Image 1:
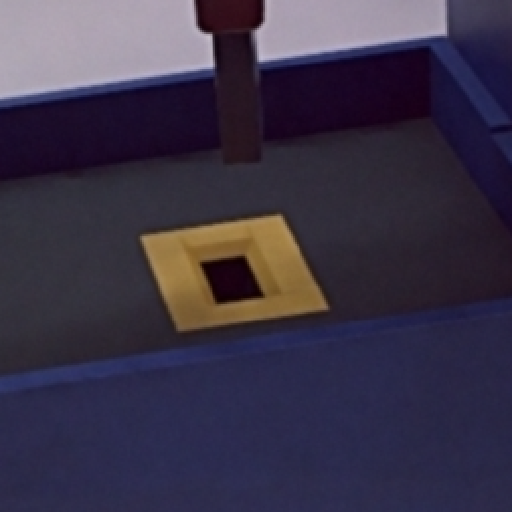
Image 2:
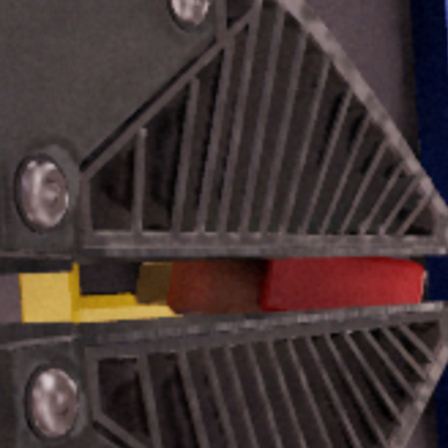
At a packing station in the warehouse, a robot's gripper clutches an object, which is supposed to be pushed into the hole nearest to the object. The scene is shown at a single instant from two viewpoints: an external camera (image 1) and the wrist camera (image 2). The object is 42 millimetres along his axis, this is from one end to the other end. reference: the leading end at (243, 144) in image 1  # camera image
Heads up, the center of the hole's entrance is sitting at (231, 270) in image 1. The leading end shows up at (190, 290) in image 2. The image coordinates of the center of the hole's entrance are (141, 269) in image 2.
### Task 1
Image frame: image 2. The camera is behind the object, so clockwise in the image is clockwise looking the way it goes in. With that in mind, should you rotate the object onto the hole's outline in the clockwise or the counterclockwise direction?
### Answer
Rotate it in the counterclockwise direction.
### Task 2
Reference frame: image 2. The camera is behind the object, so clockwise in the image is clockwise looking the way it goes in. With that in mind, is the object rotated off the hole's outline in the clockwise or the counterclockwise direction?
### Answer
It's rotated off in the clockwise direction.
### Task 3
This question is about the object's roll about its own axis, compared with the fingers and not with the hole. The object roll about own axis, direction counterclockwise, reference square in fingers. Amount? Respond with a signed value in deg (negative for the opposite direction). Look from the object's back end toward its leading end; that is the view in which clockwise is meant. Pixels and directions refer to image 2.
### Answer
-12
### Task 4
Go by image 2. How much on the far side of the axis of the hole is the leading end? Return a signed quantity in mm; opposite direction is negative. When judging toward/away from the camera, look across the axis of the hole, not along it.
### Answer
0.3
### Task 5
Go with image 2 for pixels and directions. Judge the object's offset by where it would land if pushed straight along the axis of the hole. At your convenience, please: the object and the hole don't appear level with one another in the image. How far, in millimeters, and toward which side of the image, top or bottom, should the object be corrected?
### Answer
Toward the top, 2.4 mm
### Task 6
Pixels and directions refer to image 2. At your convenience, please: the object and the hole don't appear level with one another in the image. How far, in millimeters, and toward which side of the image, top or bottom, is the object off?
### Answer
Toward the bottom, 2.4 mm
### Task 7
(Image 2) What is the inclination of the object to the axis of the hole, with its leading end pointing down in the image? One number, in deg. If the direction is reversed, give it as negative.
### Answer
1
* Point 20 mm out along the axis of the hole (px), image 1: (221, 114)
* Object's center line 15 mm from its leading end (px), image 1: (233, 21)
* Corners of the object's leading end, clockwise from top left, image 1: (225, 126), (263, 123), (262, 163), (223, 166)
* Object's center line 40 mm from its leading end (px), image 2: (338, 287)
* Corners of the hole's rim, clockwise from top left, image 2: (71, 239), (204, 234), (208, 297), (76, 305)
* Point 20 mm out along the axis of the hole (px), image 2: (200, 269)
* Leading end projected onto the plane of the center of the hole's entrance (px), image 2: (143, 289)
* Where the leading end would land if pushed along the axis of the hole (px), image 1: (251, 267)
